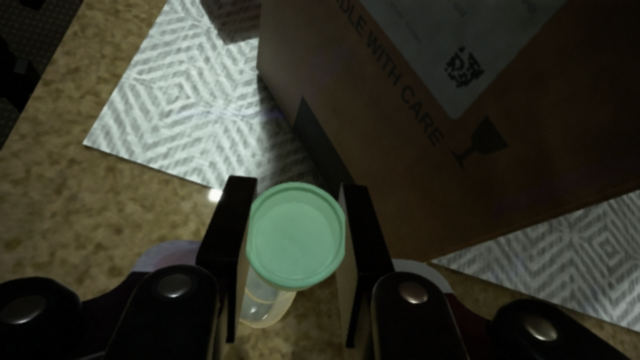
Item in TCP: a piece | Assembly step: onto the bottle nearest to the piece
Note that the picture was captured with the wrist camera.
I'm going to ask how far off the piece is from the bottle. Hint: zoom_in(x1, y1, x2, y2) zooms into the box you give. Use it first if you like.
zoom_in(200, 190, 340, 330)
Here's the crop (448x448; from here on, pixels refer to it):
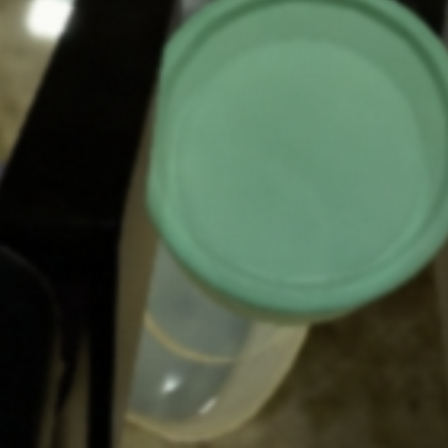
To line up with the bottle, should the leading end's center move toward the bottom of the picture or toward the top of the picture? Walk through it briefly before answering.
Leading end at (293,182), bottle at (229,261)
Gap along the axis ≈ 21.3 mm
Pushed straight on, it lands at (261,217)
Its miss has a component of 45.6 px toward the top of the picture
Scale that way ≈ 9.75 px/mm
Offset = 45.6 / 9.75 = 4.7 mm
=> down
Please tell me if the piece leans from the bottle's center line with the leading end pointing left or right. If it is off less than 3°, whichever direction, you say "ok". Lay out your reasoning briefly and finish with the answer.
Leading end at (293,182)
20 mm back along its center line: (307,135)
If it were straight, that would be at (338,134)
The difference has a component of 30.4 px left
At about 13.61 px/mm, that's 30.4 / 13.61 = 2.2 mm
Its tail end leans asin(2.2 / 20) = 6° that way, so its leading end points right
=> right
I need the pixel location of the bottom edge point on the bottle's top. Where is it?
(225,359)
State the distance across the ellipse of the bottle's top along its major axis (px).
191 px
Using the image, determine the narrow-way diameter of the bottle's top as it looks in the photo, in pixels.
183 px
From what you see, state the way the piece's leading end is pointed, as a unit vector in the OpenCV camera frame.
[-0.12, 0.34, 0.93]
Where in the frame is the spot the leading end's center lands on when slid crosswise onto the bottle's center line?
(257,234)
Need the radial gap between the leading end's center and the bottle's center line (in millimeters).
5.6 mm
